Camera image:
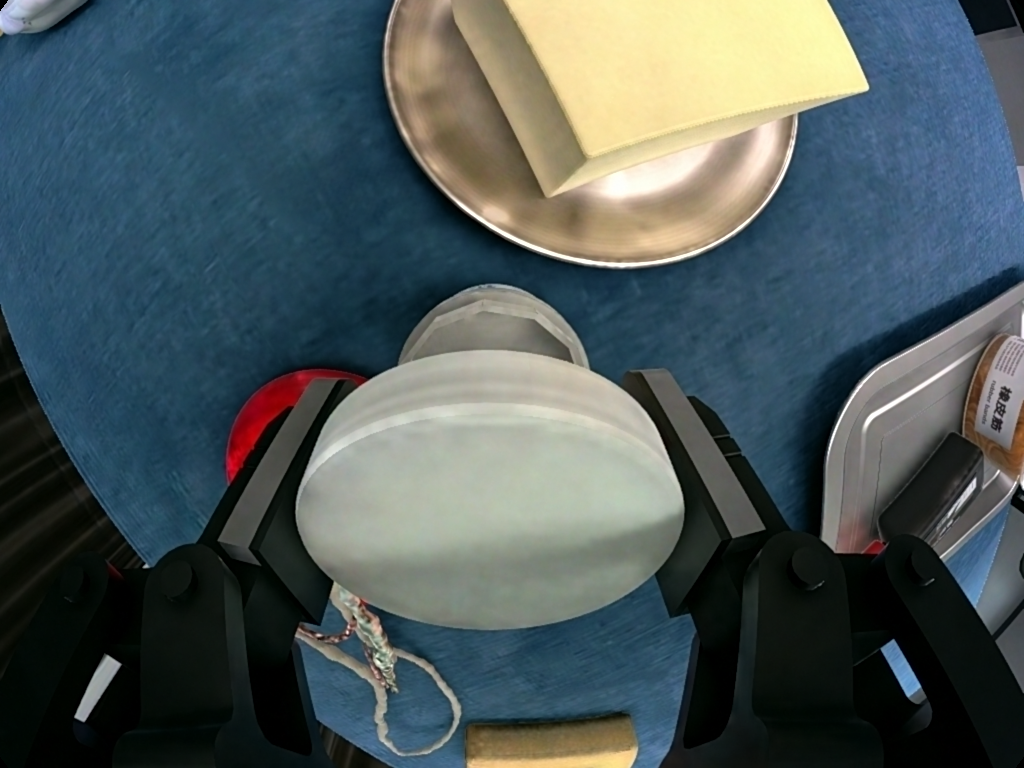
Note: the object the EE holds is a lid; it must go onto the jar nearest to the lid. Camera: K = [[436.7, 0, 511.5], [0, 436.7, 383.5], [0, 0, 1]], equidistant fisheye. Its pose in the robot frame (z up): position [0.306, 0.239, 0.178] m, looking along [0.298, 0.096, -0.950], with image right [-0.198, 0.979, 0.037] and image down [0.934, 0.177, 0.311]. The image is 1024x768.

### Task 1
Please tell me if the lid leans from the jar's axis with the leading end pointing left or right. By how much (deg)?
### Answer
Left, 1°

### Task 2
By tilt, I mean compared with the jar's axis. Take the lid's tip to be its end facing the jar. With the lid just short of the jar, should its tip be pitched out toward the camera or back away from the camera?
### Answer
Back away from the camera

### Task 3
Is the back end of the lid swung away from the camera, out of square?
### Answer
Yes

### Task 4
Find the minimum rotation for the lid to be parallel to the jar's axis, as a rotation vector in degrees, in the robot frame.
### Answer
[4, -18, 0]

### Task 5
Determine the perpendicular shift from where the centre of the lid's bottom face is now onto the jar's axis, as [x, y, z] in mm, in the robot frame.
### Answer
[-0.3, 0.2, 0.0]

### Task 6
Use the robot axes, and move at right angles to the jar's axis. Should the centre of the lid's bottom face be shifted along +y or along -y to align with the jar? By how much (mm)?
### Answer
0 mm

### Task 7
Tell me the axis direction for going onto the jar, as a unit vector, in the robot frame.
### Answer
[0.00, 0.00, -1.00]

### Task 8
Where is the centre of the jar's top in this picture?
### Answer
[492, 405]

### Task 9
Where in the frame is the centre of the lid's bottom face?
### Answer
[489, 499]

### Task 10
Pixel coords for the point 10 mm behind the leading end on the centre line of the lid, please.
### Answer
[490, 556]

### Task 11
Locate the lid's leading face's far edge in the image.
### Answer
[488, 580]

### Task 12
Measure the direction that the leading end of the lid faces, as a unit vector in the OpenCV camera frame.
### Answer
[-0.04, -0.60, 0.80]

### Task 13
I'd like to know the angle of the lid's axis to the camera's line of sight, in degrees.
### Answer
52°

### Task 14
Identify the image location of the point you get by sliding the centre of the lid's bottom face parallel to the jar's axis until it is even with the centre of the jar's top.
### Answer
[491, 406]

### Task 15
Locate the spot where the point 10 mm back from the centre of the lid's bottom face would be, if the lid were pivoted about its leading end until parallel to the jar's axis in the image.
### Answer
[489, 540]
